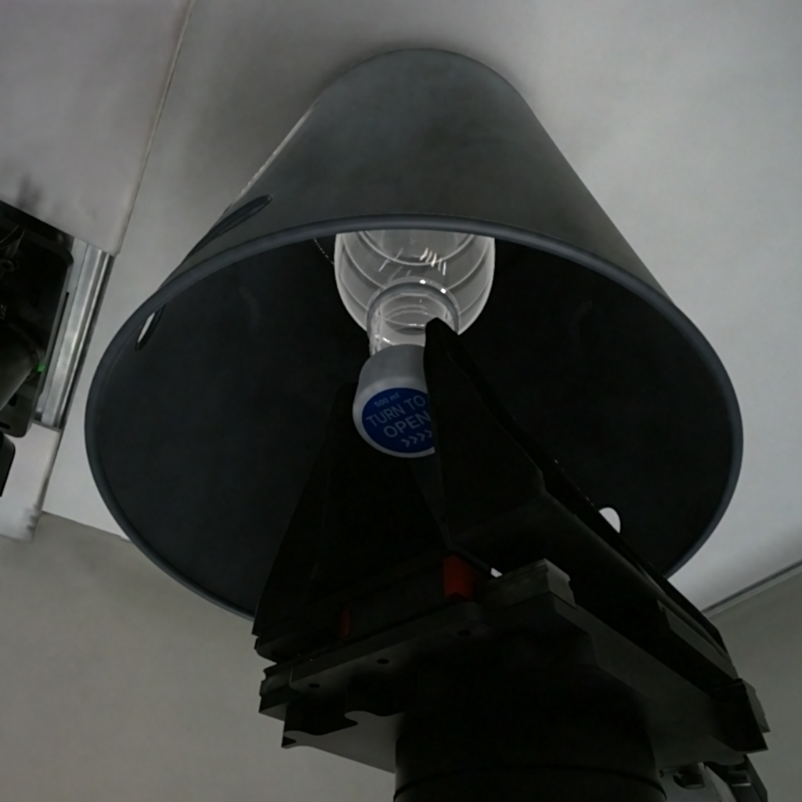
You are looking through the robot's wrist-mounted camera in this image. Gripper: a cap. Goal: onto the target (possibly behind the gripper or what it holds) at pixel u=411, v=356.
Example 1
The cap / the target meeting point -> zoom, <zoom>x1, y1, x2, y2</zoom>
<zoom>320, 280, 480, 440</zoom>
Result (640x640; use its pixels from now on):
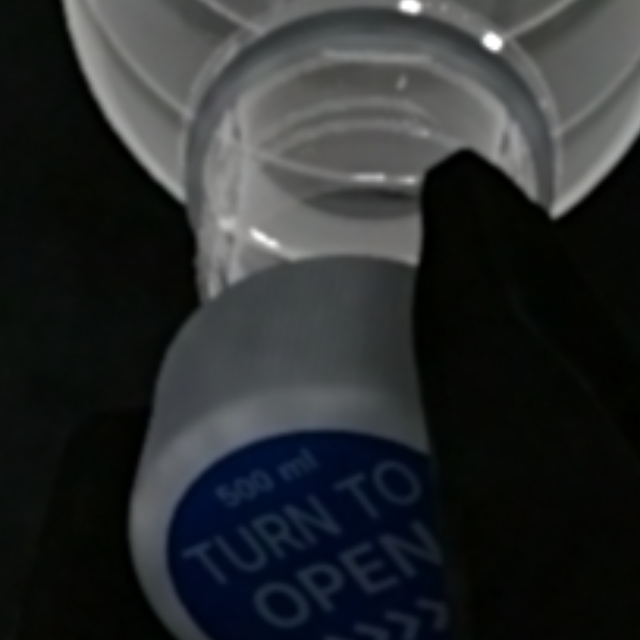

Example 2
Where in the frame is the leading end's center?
(359, 425)

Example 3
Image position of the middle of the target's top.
(365, 304)

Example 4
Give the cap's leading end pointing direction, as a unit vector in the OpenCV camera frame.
[0.11, -0.62, 0.77]

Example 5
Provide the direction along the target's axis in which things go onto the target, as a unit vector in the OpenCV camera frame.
[0.04, -0.67, 0.74]

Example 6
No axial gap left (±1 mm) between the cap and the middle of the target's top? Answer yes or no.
No

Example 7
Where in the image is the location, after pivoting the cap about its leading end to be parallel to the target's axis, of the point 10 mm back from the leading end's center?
(355, 514)

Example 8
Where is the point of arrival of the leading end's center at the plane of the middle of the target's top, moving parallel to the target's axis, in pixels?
(362, 323)

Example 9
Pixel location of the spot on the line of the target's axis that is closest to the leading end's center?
(361, 405)

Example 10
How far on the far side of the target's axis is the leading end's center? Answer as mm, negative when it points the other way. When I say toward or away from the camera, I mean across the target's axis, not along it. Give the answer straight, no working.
2

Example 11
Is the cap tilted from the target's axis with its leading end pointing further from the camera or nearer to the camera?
Further

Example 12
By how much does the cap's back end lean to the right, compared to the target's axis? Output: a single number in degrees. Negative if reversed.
-4

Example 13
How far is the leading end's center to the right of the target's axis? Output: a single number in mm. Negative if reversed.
0

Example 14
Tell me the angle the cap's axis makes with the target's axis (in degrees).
5

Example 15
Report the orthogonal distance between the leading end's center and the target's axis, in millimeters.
2
